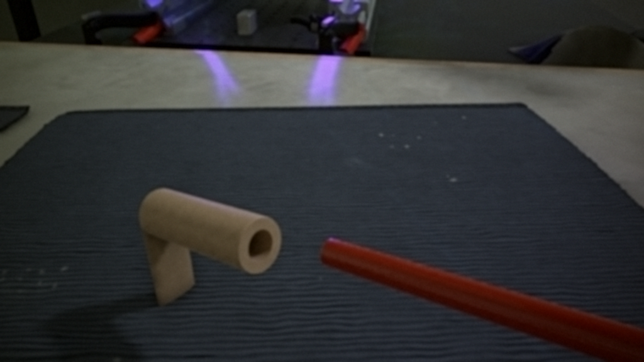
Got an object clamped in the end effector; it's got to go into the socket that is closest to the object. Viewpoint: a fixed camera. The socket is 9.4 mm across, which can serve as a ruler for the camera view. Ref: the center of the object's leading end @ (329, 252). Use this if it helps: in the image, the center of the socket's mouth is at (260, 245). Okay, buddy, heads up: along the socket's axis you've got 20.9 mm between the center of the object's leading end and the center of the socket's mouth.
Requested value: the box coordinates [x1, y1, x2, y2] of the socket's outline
[248, 229, 272, 261]

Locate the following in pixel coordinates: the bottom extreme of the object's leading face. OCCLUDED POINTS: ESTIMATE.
(324, 265)

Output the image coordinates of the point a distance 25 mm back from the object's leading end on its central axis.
(413, 278)

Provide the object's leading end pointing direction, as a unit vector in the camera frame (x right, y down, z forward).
[-0.77, -0.16, 0.62]

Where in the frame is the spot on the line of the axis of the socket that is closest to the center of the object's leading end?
(316, 264)

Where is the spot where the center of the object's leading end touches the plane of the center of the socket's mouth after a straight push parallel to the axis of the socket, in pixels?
(273, 234)

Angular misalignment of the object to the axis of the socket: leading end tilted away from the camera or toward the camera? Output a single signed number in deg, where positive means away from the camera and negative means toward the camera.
0

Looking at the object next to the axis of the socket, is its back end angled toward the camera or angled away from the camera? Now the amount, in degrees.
0°

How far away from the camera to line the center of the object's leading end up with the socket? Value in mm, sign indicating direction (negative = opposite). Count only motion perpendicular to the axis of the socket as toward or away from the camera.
-4

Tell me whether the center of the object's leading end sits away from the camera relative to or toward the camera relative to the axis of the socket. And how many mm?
4 mm away
